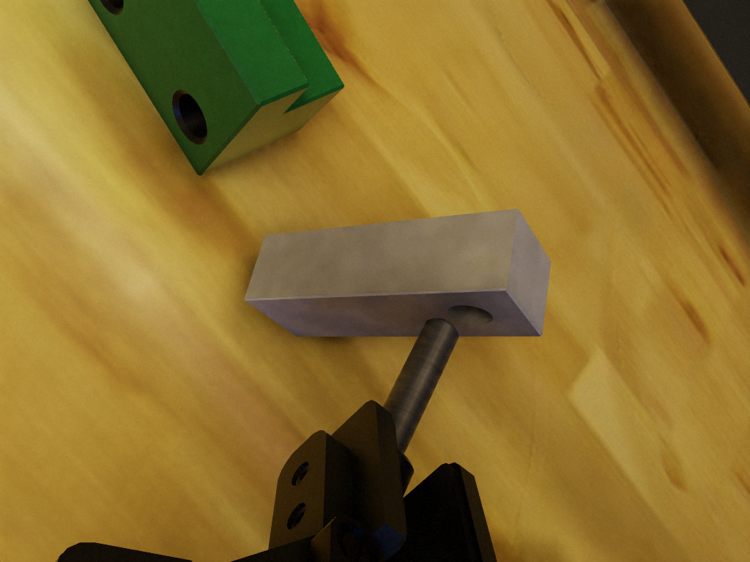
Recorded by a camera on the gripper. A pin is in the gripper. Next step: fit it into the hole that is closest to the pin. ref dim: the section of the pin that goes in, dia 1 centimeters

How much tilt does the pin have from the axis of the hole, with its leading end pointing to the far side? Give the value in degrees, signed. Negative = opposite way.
9.4
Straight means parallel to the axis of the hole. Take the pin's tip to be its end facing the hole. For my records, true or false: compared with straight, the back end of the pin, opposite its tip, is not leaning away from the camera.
True
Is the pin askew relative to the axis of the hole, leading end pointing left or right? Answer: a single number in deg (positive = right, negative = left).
13.1
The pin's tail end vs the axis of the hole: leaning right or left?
Left
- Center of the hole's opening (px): (469, 315)
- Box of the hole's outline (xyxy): [447, 305, 492, 324]
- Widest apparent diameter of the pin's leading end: 36 px
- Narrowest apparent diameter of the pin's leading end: 18 px
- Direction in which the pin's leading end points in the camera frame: [0.43, -0.74, 0.51]
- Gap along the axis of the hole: 4.9 mm
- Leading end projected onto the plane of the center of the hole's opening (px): (446, 310)
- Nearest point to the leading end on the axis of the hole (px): (467, 331)
